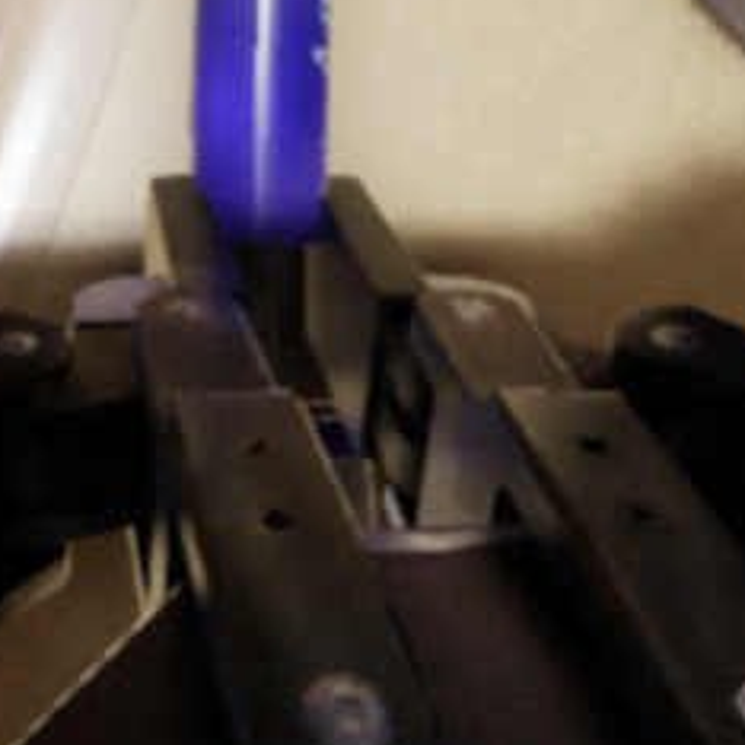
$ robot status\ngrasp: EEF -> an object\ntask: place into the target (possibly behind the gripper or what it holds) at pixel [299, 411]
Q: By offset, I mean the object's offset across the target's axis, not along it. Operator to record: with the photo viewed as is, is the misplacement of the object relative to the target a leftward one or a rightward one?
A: Leftward
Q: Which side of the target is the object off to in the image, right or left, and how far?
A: Left, 5.6 mm
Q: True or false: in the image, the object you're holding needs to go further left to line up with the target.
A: False
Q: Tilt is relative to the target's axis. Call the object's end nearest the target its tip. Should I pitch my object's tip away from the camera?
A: No.
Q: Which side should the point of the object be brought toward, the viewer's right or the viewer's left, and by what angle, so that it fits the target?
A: The viewer's right, 5°
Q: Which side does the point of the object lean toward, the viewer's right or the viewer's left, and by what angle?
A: The viewer's left, 5°
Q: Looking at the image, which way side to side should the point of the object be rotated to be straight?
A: Right
